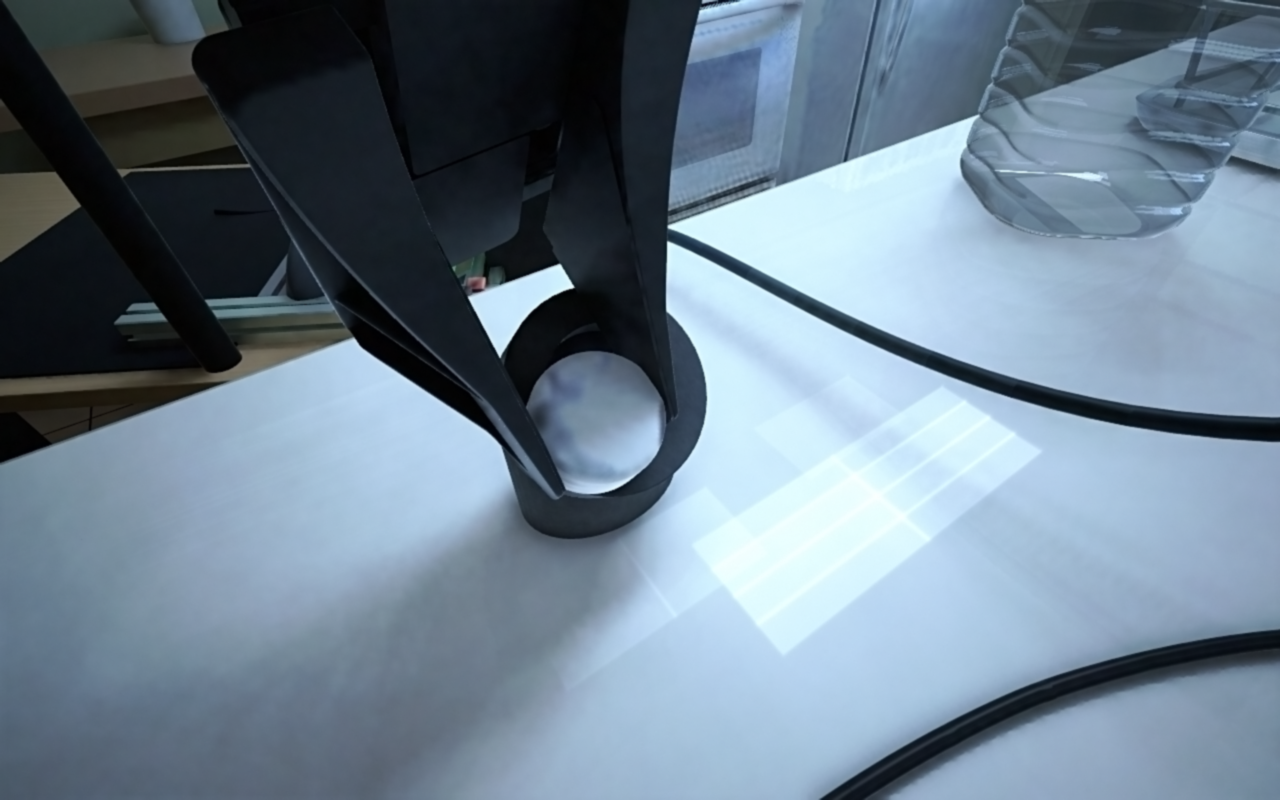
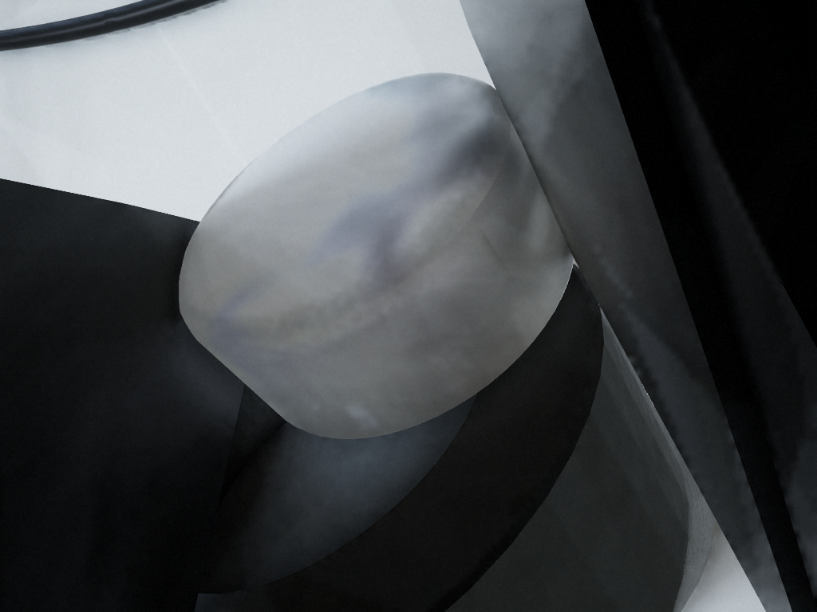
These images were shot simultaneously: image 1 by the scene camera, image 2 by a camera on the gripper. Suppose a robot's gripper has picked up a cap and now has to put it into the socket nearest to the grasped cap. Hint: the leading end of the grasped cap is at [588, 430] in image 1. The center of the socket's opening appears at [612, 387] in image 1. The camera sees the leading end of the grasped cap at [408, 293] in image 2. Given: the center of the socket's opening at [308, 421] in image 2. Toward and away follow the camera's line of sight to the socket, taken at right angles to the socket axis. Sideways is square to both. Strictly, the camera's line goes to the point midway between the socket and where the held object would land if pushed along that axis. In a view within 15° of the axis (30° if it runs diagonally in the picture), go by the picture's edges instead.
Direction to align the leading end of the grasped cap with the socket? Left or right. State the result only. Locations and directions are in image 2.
left

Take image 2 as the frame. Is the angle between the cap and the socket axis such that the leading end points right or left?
right

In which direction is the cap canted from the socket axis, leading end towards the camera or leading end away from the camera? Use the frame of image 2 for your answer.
away

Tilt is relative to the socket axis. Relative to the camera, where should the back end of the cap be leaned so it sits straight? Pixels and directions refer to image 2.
Away from the camera

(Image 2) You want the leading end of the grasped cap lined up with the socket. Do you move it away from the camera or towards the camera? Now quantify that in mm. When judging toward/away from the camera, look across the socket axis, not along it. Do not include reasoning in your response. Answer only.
0.4 mm towards
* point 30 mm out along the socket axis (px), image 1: [646, 367]
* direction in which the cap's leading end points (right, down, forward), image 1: [-0.27, 0.32, 0.91]
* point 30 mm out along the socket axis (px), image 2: [146, 224]
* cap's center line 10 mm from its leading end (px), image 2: [366, 235]
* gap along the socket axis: 5.6 mm
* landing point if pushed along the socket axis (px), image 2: [431, 328]
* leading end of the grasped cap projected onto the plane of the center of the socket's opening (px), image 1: [583, 432]
